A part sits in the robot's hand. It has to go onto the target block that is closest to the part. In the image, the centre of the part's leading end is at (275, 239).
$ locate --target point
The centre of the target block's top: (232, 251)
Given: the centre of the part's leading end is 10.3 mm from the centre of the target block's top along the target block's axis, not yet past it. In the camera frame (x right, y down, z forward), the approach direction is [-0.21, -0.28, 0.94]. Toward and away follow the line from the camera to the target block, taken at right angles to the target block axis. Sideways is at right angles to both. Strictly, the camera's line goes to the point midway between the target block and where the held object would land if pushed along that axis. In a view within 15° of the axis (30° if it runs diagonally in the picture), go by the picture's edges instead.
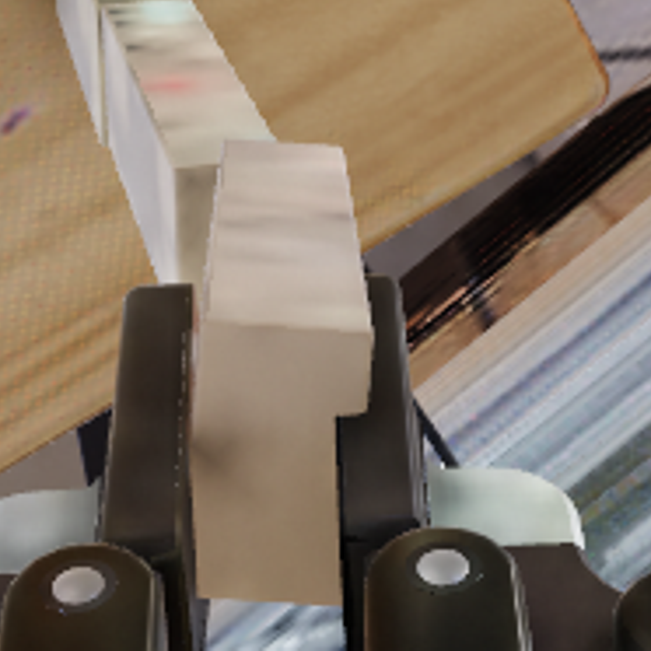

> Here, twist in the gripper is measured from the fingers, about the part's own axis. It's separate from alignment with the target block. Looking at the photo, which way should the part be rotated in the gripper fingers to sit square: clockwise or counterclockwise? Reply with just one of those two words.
counterclockwise
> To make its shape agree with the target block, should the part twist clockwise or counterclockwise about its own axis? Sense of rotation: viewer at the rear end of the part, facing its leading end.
Counterclockwise
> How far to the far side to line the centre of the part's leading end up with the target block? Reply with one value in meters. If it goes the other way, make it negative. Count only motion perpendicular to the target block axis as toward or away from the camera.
0.0042
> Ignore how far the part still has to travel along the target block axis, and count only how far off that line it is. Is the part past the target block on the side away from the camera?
No
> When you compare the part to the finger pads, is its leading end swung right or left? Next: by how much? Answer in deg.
1° left
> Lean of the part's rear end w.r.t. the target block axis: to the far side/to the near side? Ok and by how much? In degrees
13° to the near side
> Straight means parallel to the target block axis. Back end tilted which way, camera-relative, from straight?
Toward the camera.
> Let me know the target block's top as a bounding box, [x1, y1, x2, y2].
[171, 155, 292, 345]
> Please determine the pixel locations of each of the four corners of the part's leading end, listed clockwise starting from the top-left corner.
(222, 136), (343, 145), (327, 340), (207, 332)
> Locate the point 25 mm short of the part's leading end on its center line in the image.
(277, 295)
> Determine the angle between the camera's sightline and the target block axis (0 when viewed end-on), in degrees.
27
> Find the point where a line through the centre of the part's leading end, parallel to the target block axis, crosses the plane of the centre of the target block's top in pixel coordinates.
(259, 207)
